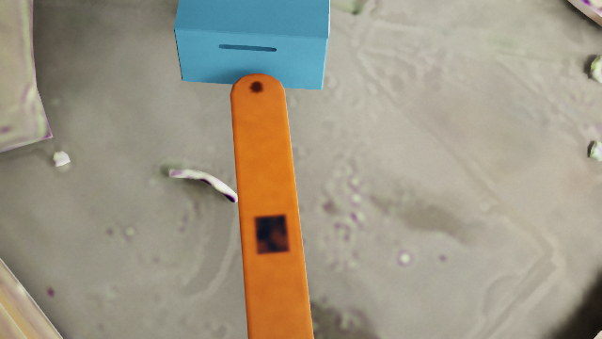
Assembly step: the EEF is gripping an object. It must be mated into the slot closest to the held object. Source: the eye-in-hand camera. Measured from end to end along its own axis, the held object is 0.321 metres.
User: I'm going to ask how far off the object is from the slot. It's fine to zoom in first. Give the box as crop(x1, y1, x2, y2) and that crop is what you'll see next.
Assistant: crop(100, 20, 370, 290)
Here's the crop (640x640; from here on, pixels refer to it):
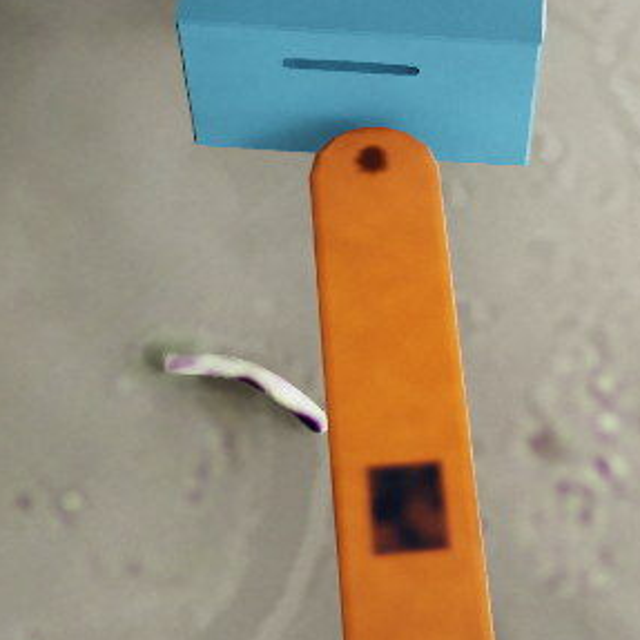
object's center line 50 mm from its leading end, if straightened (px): (329, 519)
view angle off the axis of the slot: 48°
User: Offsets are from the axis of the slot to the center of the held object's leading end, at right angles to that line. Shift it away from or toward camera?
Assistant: Toward
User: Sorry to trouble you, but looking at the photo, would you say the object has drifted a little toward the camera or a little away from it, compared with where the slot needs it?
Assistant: away
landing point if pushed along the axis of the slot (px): (370, 118)
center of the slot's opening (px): (349, 66)
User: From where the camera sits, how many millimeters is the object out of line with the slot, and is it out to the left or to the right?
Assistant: 3.0 mm, to the right
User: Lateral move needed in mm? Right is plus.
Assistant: -3.0 mm
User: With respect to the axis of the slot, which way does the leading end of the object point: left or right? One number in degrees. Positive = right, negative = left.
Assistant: -9
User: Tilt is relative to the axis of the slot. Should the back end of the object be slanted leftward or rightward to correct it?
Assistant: It should be slanted leftward.
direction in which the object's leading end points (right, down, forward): [-0.11, -0.88, 0.46]
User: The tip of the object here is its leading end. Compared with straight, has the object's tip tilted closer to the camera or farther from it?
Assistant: Closer to the camera.
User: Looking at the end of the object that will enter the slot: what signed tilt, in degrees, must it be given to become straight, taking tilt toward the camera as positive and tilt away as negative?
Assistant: -3°
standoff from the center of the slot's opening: 1.4 mm
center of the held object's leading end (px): (369, 127)
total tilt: 10°
